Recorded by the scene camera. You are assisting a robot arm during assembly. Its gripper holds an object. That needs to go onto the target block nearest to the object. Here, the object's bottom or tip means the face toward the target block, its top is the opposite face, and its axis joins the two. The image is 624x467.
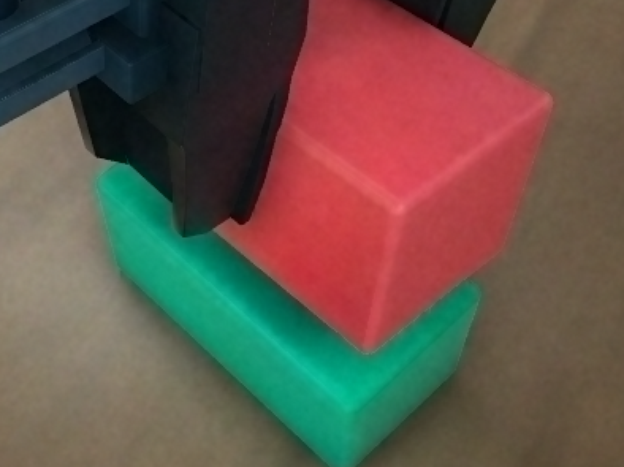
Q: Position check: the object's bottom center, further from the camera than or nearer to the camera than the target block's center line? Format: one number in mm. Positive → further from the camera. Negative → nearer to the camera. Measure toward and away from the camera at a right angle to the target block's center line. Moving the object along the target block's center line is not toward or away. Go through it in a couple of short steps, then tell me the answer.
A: Bottom at (282, 186), target block at (277, 230)
Gap along the axis ≈ 11.9 mm
Pushed straight on, it lands at (282, 228)
Its miss has a component of 1.1 px further from the camera
Scale that way ≈ 5.11 px/mm
Offset = 1.1 / 5.11 = 0.2 mm
=> 0.2

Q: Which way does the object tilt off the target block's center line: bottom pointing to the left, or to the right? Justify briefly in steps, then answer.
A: Bottom at (282, 186)
20 mm back along its center line: (292, 86)
If it were straight, that would be at (283, 102)
The difference has a component of 8.9 px to the right
At about 7.29 px/mm, that's 8.9 / 7.29 = 1.2 mm
Its top leans asin(1.2 / 20) = 3° that way, so its bottom points to the left
=> Left

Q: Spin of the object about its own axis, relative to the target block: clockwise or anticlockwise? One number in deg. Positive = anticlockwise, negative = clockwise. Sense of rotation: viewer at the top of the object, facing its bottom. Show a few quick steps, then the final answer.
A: Across its bottom, its midline runs from (154, 89) to (438, 304)
Matched to the target block, that would run from (152, 91) to (440, 302)
So it's rolled about 1° clockwise
=> -1

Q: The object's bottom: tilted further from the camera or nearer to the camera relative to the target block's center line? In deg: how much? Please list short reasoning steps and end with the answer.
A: If it were straight, the object would be seen about 35° from end-on
It's seen about 44° from end-on
Its top leans 44 - 35 = 9° further from the camera, so its bottom points nearer to the camera
=> 9° nearer

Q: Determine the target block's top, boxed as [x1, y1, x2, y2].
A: [88, 80, 488, 414]
